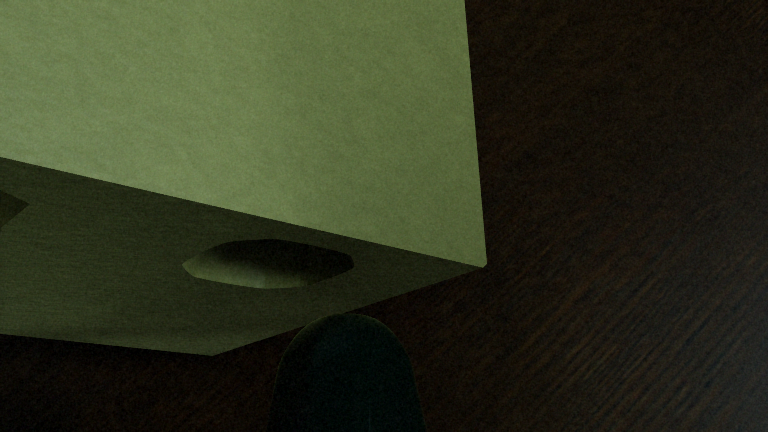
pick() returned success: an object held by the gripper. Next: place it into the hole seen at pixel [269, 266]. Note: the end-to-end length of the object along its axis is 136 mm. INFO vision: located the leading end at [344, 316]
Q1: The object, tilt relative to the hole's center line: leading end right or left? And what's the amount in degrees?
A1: Right, 0.4°
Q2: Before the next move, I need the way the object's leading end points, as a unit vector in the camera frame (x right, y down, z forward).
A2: [-0.03, -0.94, 0.33]
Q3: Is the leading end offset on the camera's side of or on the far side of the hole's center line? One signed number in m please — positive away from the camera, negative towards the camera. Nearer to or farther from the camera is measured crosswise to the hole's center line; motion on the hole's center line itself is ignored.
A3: -0.0121
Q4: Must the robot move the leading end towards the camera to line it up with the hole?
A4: No
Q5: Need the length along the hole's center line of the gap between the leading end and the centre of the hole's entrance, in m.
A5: 0.0099 m
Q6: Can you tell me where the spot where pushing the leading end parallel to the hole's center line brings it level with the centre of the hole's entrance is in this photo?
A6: [342, 236]
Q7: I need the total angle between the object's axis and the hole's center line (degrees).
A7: 0.6°
